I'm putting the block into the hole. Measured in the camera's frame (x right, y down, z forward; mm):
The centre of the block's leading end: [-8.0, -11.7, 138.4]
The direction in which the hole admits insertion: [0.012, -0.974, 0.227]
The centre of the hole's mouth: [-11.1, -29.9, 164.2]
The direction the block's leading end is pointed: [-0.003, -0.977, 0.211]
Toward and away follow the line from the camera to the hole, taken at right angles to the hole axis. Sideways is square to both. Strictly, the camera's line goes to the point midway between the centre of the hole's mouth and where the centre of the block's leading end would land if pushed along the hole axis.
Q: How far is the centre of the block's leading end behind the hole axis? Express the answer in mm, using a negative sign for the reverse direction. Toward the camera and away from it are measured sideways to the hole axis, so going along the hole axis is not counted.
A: -21.2
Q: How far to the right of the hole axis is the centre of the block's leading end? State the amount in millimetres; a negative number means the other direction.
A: 1.8
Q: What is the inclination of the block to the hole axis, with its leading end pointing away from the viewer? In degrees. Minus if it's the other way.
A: -1
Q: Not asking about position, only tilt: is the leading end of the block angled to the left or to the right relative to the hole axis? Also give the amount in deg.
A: 1° left
